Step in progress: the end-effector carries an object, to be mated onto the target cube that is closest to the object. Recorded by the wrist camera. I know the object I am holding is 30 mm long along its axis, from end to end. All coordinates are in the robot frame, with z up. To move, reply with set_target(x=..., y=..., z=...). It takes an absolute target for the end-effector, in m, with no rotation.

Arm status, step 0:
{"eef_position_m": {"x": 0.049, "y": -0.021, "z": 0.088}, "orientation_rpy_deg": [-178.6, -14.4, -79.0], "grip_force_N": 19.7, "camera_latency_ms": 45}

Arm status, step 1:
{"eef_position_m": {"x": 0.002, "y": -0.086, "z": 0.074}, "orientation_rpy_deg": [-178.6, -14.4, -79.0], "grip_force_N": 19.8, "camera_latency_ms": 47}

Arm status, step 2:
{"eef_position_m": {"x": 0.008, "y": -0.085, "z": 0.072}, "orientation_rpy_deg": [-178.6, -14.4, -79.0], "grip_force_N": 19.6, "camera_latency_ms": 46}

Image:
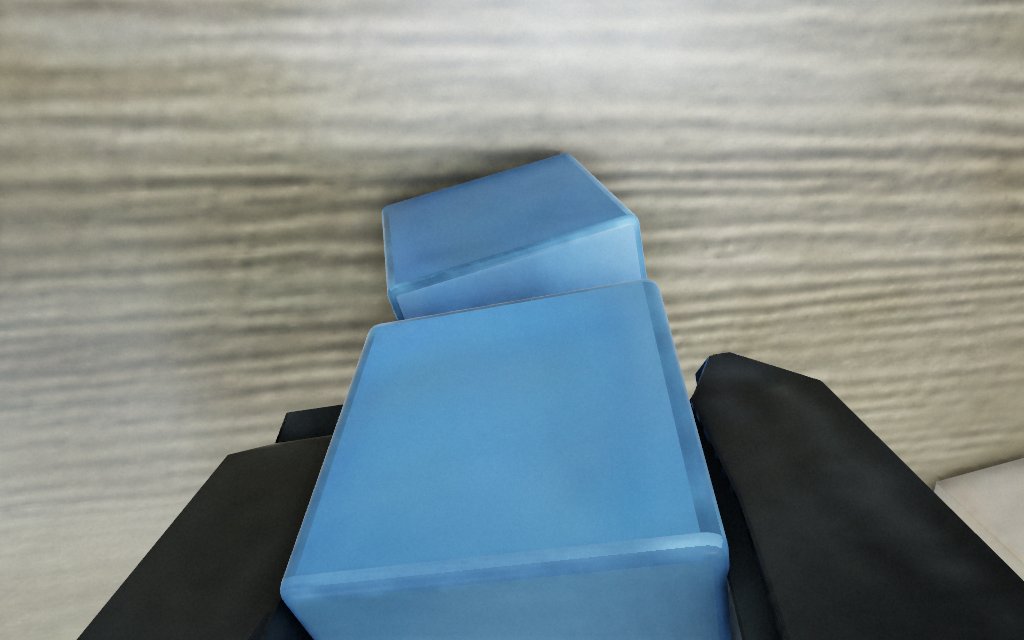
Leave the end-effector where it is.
set_target(x=0.008, y=-0.085, z=0.072)
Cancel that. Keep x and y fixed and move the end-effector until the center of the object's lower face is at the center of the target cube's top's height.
set_target(x=0.008, y=-0.085, z=0.063)
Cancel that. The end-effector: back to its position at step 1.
set_target(x=0.002, y=-0.086, z=0.074)
